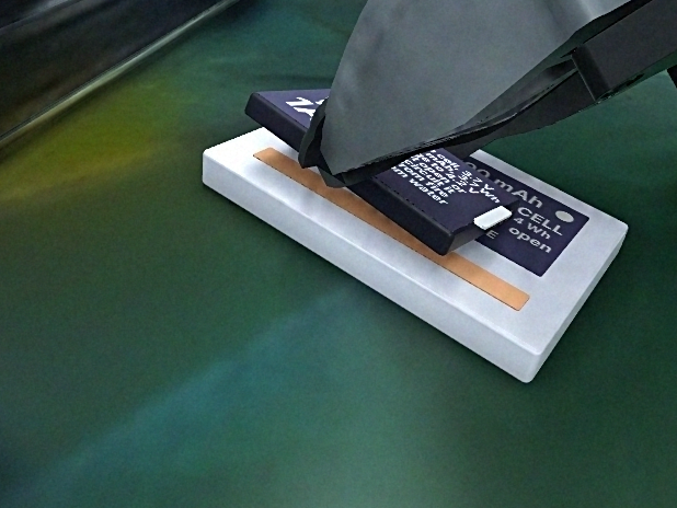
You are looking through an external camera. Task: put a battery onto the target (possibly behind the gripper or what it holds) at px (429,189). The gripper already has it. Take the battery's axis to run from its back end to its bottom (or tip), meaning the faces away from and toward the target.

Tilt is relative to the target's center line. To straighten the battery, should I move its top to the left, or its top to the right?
Top to the left
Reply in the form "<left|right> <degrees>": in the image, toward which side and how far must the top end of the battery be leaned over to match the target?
left 12.7
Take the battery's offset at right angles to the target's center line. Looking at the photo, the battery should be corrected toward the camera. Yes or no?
No
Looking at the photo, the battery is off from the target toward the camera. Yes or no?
Yes
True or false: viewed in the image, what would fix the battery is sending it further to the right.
True
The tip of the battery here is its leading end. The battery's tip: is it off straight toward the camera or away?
Toward, by 9.8°.
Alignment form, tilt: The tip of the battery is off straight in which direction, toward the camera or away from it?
The tip is off straight by 9.8° toward the camera.
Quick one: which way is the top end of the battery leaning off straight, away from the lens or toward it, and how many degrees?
Away from the lens, 9.8°
